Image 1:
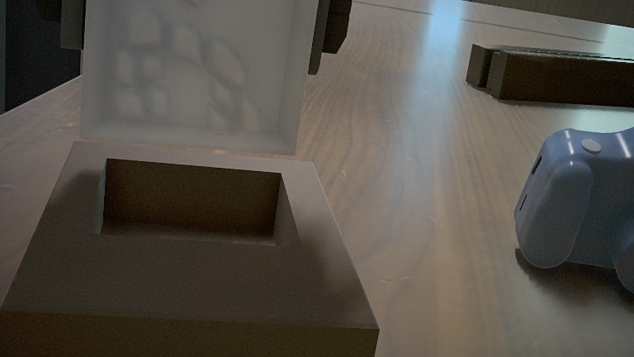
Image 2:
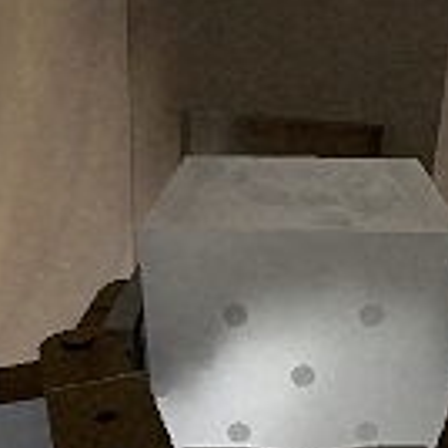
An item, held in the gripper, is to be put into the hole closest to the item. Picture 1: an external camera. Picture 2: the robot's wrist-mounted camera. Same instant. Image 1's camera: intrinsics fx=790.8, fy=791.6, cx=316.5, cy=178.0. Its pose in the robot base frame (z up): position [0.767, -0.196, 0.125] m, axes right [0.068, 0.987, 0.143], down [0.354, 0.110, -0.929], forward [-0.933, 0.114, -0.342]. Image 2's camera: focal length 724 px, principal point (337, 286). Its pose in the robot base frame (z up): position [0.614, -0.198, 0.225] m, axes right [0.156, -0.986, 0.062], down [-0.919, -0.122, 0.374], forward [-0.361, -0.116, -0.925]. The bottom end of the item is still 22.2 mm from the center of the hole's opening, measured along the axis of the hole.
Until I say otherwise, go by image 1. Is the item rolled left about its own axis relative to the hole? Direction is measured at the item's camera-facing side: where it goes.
no

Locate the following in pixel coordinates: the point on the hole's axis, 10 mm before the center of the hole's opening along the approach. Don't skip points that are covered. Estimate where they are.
(199, 165)

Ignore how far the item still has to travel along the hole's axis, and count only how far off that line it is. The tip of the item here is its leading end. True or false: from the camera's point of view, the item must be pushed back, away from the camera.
False

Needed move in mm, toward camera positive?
4.2 mm

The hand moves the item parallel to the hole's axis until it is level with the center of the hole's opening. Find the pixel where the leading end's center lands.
(178, 191)

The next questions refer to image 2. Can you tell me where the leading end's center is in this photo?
(301, 266)

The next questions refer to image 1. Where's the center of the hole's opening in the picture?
(195, 199)

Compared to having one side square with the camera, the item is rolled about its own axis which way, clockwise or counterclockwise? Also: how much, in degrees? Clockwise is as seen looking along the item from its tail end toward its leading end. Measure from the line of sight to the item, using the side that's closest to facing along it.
4 deg counterclockwise

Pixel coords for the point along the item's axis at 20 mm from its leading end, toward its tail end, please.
(192, 46)

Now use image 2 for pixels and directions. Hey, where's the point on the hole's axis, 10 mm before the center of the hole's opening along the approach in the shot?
(282, 232)

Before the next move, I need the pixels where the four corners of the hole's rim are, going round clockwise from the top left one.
(179, 109), (395, 125), (374, 319), (179, 310)

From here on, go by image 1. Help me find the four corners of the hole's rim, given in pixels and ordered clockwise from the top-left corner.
(106, 158), (281, 172), (302, 248), (83, 233)

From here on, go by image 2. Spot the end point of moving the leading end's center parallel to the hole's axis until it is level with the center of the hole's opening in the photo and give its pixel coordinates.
(300, 237)

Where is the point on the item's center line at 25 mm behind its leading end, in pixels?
(302, 310)

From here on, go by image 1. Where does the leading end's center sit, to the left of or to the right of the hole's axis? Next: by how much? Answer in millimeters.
4.9 mm left

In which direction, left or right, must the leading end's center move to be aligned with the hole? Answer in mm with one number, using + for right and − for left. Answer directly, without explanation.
4.9

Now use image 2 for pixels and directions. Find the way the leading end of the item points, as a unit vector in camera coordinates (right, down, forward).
[-0.05, -0.39, 0.92]

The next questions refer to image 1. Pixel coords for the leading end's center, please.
(185, 117)

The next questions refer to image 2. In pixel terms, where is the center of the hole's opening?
(283, 221)

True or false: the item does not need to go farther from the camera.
True
